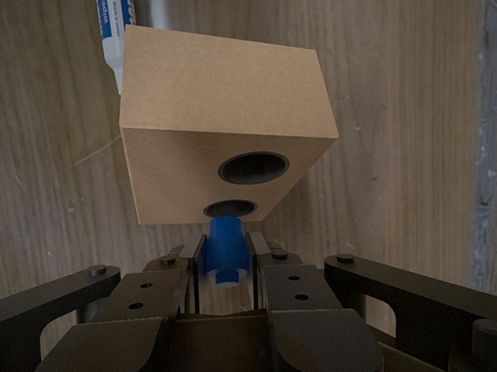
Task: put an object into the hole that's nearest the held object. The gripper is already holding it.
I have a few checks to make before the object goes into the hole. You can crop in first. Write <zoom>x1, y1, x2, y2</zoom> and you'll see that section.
<zoom>180, 170, 310, 300</zoom>
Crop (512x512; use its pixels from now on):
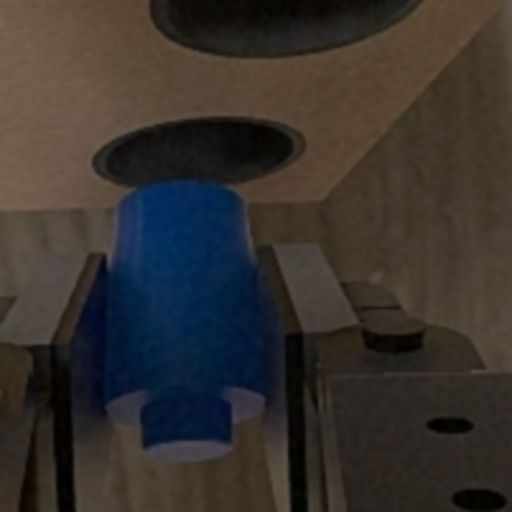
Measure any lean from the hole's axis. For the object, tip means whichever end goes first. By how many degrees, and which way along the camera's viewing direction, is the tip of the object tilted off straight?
7° away from the camera
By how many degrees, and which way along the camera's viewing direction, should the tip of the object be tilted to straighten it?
7° toward the camera
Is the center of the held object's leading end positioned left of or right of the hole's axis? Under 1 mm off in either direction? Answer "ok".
Left
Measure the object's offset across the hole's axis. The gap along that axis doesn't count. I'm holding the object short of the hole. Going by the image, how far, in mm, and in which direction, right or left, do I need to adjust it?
3 mm, right
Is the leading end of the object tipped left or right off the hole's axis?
Right
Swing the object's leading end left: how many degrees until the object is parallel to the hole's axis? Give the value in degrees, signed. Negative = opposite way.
3
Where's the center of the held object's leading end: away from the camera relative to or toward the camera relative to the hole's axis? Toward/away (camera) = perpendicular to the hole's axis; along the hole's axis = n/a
Away
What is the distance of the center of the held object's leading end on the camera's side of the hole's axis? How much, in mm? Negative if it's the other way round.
-10
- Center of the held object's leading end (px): (181, 207)
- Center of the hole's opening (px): (200, 156)
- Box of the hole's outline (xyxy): [104, 121, 294, 187]
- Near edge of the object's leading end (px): (178, 179)
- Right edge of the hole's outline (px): (294, 147)
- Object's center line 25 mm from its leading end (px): (186, 420)
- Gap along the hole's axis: 3 mm
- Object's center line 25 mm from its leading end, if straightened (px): (200, 425)
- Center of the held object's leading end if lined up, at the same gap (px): (202, 179)
